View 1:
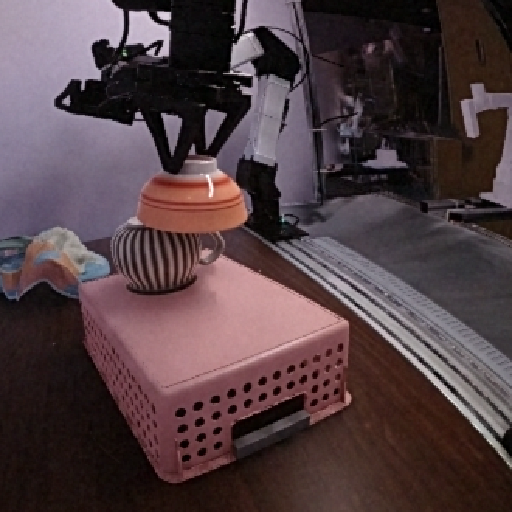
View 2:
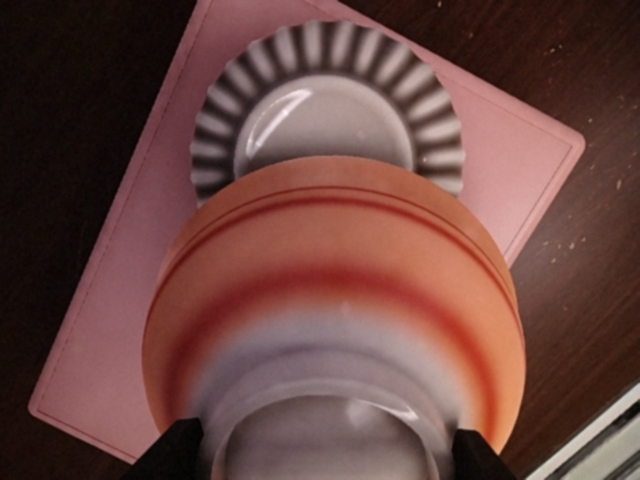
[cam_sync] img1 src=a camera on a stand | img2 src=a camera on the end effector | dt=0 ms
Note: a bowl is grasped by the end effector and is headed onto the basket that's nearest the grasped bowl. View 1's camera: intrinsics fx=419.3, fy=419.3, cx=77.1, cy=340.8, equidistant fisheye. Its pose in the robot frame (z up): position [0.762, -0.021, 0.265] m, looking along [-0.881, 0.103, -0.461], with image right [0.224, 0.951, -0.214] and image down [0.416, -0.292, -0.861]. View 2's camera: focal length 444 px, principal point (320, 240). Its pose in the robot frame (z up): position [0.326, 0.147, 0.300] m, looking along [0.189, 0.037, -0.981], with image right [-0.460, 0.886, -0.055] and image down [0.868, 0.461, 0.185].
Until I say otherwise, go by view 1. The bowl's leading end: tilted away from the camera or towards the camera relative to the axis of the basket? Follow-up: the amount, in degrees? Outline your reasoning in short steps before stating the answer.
If it were straight, the bowl would be seen about 77° from end-on
It's seen about 72° from end-on
Its rear end leans 77 - 72 = 5° towards the camera, so its leading end points away from the camera
=> away, 5°
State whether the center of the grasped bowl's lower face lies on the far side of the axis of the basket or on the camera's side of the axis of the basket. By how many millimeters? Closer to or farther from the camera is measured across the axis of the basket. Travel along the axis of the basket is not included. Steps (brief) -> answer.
View 1: leading end at (191, 214), basket at (193, 297)
View 2: leading end at (331, 335), basket at (280, 290)
Let g be the gap along the axis, d the offset away from view 1's camera, and s the offset to the right in view 1
s ≈ 8.9 mm
In view 1 it looks 85.0 mm out along the axis: 0.91 g + 0.41 d = 85.0
In view 2 it looks 5.9 mm out along the axis: 0.33 g - 0.84 d + 0.44 s = 5.9
Solving: g = 80.3 mm, d = 29.2 mm
=> far side, 29.2 mm
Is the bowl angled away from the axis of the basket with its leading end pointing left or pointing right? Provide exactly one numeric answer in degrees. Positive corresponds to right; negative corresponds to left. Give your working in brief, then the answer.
Leading end at (191, 214)
50 mm back along its center line: (190, 167)
If it were straight, that would be at (184, 167)
The difference has a component of 5.6 px right
At about 1.0 px/mm, that's 5.6 / 1.0 = 5.6 mm
Its rear end leans asin(5.6 / 50) = 6° that way, so its leading end points left
=> -6
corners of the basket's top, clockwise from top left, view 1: (77, 283), (208, 248), (349, 320), (160, 393)
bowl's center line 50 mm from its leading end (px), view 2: (325, 455)
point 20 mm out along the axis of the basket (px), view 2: (274, 303)
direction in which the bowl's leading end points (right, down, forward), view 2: [0.05, -0.32, 0.95]
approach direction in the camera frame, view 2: [0.05, -0.18, 0.98]
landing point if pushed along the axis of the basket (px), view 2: (336, 271)
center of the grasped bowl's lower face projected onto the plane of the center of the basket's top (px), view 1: (200, 286)
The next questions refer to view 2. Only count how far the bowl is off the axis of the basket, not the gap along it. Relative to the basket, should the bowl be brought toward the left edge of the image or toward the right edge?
It should be brought toward the left edge.
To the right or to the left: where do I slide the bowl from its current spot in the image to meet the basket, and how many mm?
To the left, 24.5 mm
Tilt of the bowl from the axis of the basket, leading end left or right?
left
